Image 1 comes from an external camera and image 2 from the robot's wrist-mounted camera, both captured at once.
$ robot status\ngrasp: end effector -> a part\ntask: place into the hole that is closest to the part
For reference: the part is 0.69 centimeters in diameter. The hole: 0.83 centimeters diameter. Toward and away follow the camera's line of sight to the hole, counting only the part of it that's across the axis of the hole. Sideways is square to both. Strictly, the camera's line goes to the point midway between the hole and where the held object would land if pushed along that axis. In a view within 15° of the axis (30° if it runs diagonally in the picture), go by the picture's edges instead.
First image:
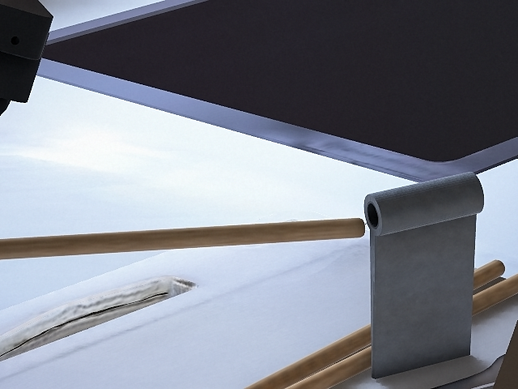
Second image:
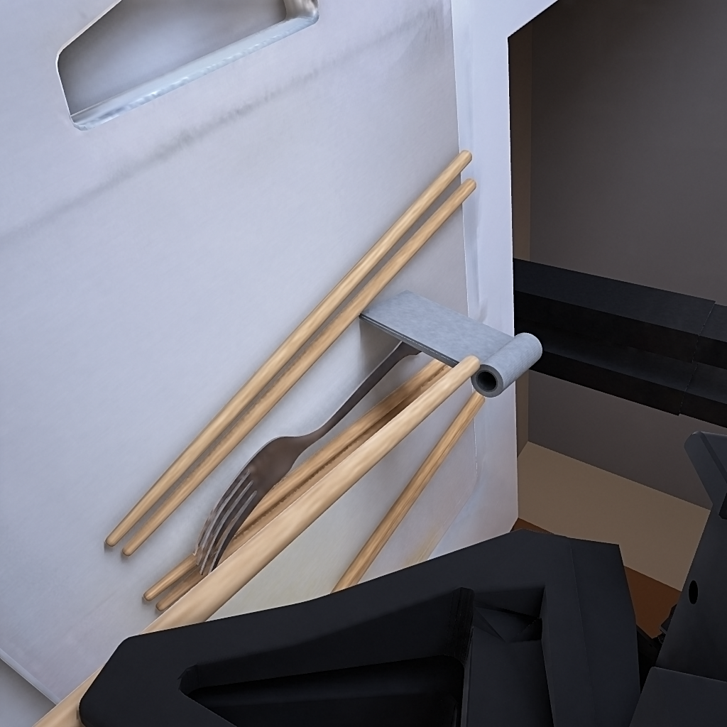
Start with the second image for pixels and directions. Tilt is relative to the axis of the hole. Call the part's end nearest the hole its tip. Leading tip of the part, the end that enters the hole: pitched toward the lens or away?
Away
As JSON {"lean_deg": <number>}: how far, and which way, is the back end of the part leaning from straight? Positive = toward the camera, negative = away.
{"lean_deg": 9}
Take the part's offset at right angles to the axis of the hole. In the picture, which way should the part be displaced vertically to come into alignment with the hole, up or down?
Down
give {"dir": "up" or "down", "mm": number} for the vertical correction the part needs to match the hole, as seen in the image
{"dir": "down", "mm": 9.3}
